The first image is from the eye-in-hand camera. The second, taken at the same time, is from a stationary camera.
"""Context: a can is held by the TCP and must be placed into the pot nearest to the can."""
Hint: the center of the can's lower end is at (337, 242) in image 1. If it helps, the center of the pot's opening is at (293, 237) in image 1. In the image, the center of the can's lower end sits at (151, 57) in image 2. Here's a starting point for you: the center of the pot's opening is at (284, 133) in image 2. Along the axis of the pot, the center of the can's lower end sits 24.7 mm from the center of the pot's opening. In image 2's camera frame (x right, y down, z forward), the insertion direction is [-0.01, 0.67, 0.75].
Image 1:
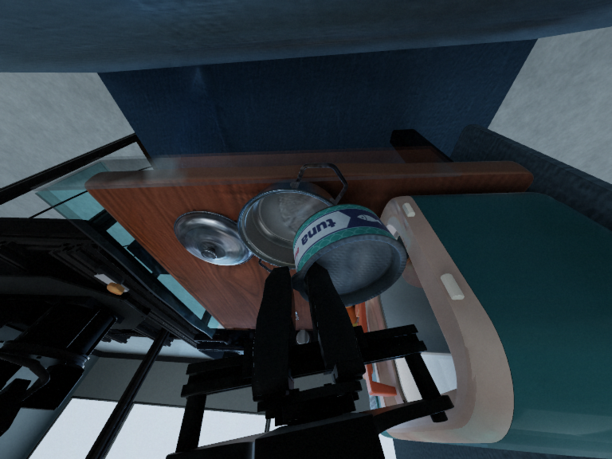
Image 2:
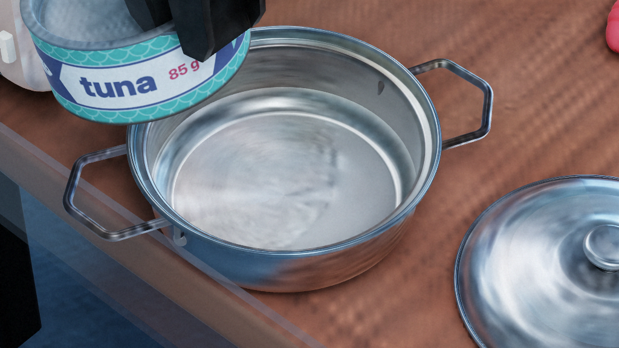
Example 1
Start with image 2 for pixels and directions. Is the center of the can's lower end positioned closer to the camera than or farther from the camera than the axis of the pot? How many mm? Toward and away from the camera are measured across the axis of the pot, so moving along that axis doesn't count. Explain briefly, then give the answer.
Image 2: leading end at (151, 57), pot at (284, 133)
Image 1: leading end at (337, 242), pot at (293, 237)
Let g be the gap along the axis, d the offset away from image 2's camera, and s the offset to the right in image 2
s ≈ -41.3 mm
In image 2 it looks 23.4 mm out along the axis: 0.68 g + 0.73 d + 0.04 s = 23.4
In image 1 it looks 31.9 mm across the axis (right is positive): 0.84 d - 0.55 s = 31.9
Solving: g = 25.1 mm, d = 10.9 mm
Final answer: Farther, 10.9 mm
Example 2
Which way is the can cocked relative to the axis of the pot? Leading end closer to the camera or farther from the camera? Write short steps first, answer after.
If it were straight, the can would be seen about 46° from end-on
It's seen about 53° from end-on
Its rear end leans 53 - 46 = 7° farther from the camera, so its leading end points closer to the camera
Final answer: Closer
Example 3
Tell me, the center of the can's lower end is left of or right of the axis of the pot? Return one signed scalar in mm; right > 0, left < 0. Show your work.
Leading end at (151, 57), pot at (284, 133)
Gap along the axis ≈ 24.7 mm
Pushed straight in, it lands at (155, 112)
Its miss has a component of 128.1 px left
Scale that way ≈ 3.1 px/mm
Offset = 128.1 / 3.1 = 41.3 mm
Final answer: -41.3
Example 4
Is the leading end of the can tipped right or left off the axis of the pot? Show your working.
Leading end at (151, 57)
10 mm back along its center line: (142, 33)
If it were straight, that would be at (149, 34)
The difference has a component of 7.0 px left
At about 3.24 px/mm, that's 7.0 / 3.24 = 2.2 mm
Its rear end leans asin(2.2 / 10) = 13° that way, so its leading end points right
Final answer: Right
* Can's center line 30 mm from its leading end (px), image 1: (351, 275)
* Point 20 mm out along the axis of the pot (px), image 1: (290, 254)
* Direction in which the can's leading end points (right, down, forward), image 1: [-0.16, -0.61, 0.78]
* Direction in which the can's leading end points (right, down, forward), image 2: [0.21, 0.72, 0.67]
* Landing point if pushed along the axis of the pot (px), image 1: (335, 219)
